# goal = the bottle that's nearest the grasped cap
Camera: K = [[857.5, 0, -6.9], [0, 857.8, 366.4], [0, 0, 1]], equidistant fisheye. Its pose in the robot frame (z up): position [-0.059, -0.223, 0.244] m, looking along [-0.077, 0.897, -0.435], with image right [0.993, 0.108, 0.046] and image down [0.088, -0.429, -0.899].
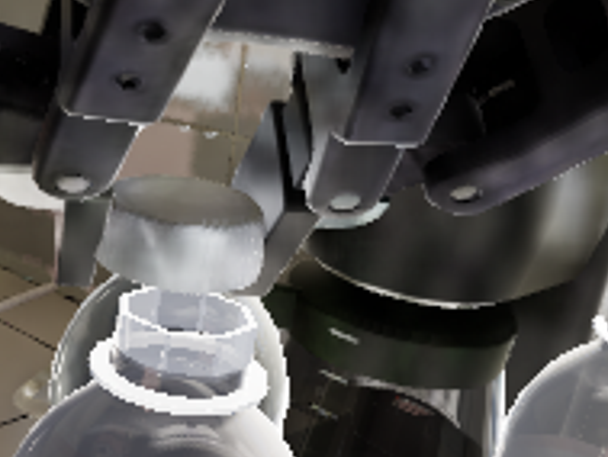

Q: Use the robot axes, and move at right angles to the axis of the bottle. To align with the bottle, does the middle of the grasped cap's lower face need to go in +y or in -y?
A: -y
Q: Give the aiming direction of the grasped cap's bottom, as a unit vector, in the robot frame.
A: [0.00, 0.08, -1.00]
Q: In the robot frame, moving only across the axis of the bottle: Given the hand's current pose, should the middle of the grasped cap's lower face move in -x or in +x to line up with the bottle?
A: +x
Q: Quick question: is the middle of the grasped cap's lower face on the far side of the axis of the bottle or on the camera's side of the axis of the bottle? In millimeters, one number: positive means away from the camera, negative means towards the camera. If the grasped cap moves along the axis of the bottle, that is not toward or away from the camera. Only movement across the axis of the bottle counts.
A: 8.2
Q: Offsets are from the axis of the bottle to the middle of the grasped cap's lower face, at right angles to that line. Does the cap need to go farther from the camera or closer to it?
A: Closer to the camera, by 8.2 mm.
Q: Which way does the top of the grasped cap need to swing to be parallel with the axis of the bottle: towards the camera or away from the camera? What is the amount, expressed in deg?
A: 4° away
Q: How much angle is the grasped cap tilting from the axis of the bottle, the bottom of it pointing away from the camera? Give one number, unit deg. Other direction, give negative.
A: 4
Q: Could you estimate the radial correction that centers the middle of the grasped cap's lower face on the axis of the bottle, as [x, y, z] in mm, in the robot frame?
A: [1.9, -8.6, 0.0]
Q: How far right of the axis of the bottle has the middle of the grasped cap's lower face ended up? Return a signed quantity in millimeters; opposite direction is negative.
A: -3.1
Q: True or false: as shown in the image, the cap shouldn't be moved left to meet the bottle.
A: True
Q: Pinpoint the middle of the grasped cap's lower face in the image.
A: (176, 258)
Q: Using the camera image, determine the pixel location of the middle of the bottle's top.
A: (187, 309)
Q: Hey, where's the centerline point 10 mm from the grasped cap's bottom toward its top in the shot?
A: (183, 205)
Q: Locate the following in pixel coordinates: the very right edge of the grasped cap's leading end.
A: (259, 271)
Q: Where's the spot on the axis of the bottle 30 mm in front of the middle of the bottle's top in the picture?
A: (210, 136)
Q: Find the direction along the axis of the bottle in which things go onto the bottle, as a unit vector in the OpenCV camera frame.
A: [-0.05, 0.90, 0.44]
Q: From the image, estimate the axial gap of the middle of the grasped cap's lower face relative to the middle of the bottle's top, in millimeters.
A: 6.2
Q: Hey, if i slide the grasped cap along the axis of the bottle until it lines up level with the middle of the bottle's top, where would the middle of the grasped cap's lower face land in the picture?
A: (172, 291)
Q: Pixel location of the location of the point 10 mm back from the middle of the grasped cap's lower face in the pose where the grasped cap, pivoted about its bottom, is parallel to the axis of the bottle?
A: (183, 204)
